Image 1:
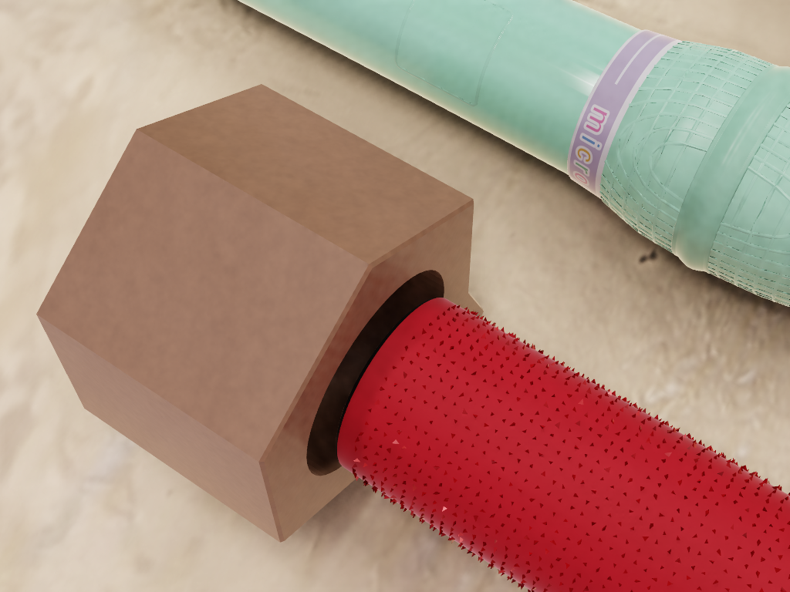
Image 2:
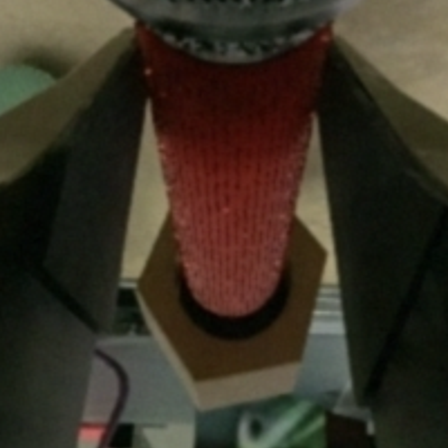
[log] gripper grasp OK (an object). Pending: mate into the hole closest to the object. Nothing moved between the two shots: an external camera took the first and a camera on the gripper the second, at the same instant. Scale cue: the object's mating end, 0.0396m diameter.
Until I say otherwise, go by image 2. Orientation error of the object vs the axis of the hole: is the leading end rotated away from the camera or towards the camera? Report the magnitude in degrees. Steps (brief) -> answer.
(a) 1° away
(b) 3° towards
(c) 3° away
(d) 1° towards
If it were straight, the object would be seen about 17° from end-on
It's seen about 14° from end-on
Its back end leans 17 - 14 = 3° towards the camera, so its leading end points away from the camera
=> c

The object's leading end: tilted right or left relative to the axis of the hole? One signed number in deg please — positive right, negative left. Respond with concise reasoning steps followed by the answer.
Leading end at (232, 258)
50 mm back along its center line: (232, 216)
If it were straight, that would be at (232, 208)
The difference has a component of 0.5 px right
At about 3.02 px/mm, that's 0.5 / 3.02 = 0.2 mm
Its back end leans asin(0.2 / 50) = 0° that way
=> 0

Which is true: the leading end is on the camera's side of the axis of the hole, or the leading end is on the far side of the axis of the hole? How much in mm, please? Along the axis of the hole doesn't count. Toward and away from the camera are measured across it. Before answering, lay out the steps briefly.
Image 2: leading end at (232, 258), hole at (233, 269)
Image 1: leading end at (393, 381), hole at (378, 373)
Let g be the gap along the axis, d the offset away from image 2's camera, and s the offset to the right in image 2
s ≈ -0.4 mm
In image 2 it looks 3.6 mm out along the axis: 0.28 g + 0.96 d = 3.6
In image 1 it looks 3.2 mm out along the axis: 0.96 g + 0.29 d - 0.01 s = 3.2
Solving: g = 2.4 mm, d = 3.0 mm
=> Far side, 3.0 mm

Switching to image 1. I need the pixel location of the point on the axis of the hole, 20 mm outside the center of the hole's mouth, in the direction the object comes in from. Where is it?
(466, 427)

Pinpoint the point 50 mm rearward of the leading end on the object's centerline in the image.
(619, 520)

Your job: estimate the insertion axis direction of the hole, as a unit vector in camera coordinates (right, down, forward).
[-0.82, -0.48, 0.31]

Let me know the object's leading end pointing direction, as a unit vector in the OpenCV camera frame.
[-0.81, -0.47, 0.36]

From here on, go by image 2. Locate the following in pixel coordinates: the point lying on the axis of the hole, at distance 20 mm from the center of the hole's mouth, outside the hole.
(233, 251)

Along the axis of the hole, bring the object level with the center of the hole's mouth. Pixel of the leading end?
(232, 261)

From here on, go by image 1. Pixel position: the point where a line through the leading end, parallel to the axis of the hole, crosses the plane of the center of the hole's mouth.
(382, 375)
